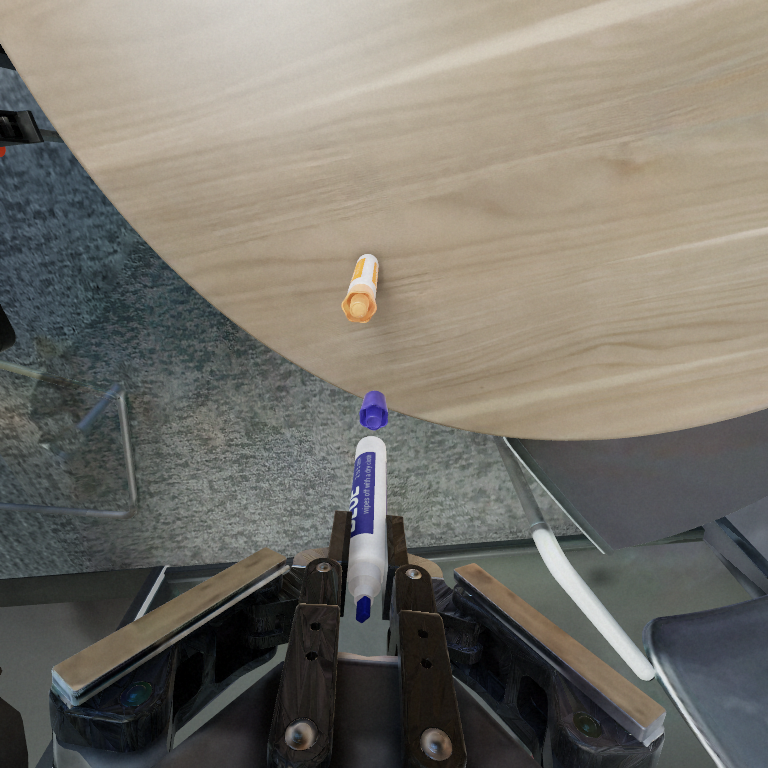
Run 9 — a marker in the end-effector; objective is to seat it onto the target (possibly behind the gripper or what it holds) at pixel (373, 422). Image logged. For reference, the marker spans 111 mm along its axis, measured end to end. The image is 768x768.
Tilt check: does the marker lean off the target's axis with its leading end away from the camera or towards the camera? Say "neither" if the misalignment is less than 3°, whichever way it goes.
away
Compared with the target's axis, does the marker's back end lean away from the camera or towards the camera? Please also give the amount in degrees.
towards, 5°
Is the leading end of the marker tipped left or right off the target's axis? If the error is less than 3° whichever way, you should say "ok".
ok
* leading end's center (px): (371, 448)
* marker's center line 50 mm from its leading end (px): (368, 503)
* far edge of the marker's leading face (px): (370, 461)
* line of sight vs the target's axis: 33°
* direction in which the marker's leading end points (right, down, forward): [0.00, -0.37, 0.93]
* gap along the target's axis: 25 mm
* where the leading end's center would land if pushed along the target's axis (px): (372, 425)
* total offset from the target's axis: 2 mm
